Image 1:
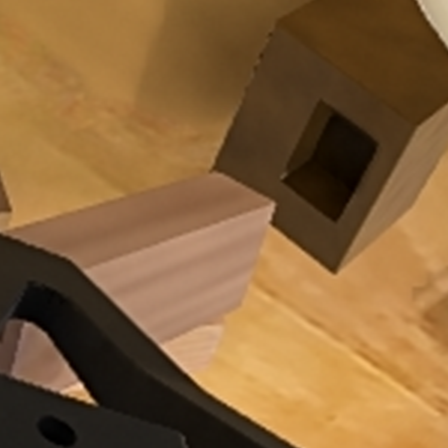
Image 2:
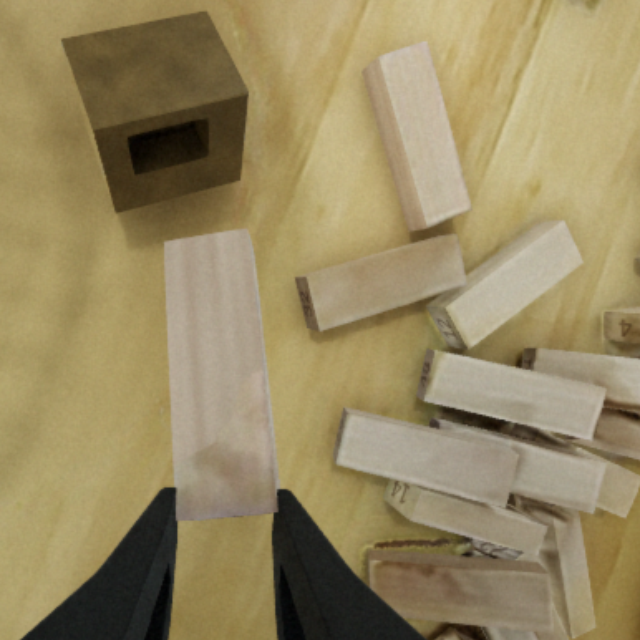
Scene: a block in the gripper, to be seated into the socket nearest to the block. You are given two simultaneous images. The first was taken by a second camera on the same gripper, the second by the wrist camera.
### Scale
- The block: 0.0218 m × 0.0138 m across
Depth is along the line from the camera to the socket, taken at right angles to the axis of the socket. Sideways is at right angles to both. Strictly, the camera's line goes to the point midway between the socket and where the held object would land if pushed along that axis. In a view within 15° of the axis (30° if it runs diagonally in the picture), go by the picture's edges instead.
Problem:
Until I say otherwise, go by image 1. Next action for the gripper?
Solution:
Tilt the block's rear end 9 degrees down in the image and 13 degrees away from the camera, pivoting on its leading end. Turn it 13 degrees clockwise, as seen from its rear end. Then guide it straight in.
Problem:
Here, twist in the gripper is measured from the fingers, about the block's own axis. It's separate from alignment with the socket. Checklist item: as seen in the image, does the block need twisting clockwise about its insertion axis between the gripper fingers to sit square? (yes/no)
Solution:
Yes
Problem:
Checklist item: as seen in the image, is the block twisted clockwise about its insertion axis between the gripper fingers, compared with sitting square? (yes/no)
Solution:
No
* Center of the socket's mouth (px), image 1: (328, 162)
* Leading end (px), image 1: (228, 239)
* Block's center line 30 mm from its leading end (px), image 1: (131, 275)
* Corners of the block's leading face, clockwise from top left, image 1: (215, 170), (277, 202), (241, 307), (182, 274)
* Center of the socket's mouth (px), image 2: (170, 147)
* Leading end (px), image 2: (210, 246)
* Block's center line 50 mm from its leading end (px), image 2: (226, 441)
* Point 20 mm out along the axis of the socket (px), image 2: (192, 201)
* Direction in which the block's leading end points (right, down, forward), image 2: [-0.09, -0.94, 0.32]
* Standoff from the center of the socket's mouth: 35 mm
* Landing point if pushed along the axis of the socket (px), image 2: (169, 146)
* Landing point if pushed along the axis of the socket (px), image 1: (330, 162)
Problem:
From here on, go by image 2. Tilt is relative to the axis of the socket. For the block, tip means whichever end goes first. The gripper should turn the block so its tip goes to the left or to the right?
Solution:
So the tip goes to the left.
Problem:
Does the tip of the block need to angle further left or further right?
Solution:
Further left
